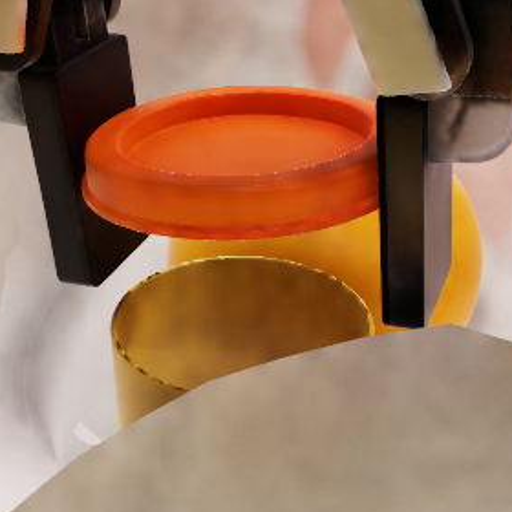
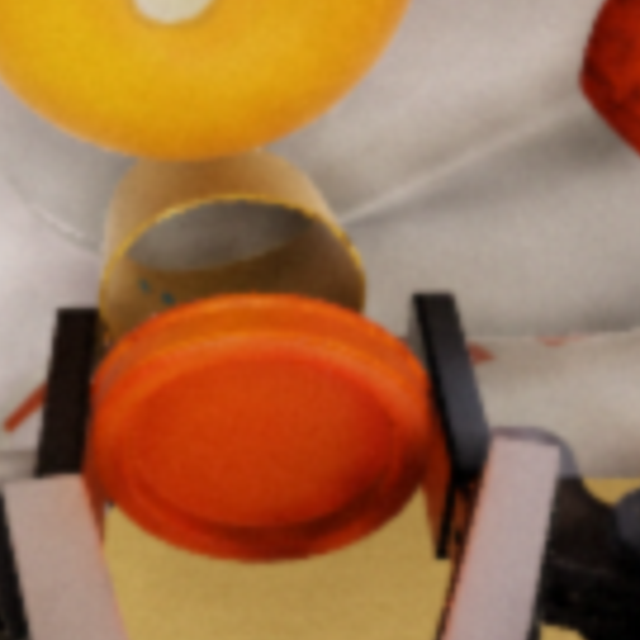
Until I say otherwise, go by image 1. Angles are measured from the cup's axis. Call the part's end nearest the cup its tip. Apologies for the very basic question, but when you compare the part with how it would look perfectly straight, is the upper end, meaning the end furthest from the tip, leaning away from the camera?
Yes
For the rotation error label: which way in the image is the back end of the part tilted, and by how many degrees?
Left, 6°
